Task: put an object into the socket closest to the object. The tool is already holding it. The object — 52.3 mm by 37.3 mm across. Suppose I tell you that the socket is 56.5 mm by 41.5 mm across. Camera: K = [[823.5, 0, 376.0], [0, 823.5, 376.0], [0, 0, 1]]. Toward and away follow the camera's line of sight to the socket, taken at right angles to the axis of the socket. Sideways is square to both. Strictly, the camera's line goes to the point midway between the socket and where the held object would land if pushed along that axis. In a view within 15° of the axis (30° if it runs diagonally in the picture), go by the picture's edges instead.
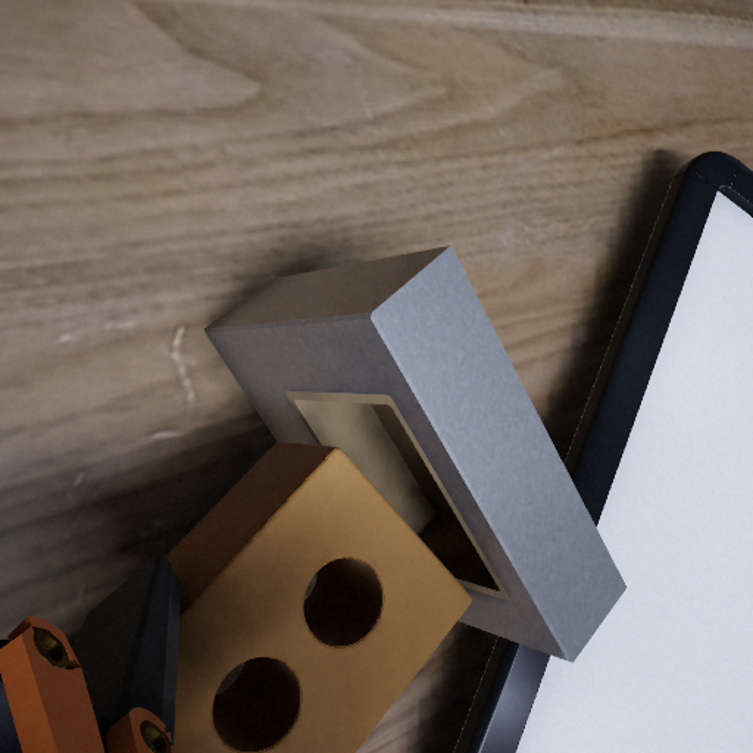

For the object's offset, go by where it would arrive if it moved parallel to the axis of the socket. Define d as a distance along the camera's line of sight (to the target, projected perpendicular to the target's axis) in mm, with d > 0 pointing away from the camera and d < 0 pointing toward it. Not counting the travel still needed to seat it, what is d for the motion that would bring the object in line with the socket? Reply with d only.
-5.3
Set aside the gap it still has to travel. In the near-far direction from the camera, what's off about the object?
It's too far from the camera.
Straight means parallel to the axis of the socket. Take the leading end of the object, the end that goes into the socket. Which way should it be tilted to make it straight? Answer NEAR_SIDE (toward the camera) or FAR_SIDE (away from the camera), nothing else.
FAR_SIDE
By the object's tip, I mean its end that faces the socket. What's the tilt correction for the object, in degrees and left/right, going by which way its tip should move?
3° right
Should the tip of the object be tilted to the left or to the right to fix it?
The tip should be tilted to the right.
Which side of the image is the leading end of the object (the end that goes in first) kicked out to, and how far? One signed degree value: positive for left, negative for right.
3°
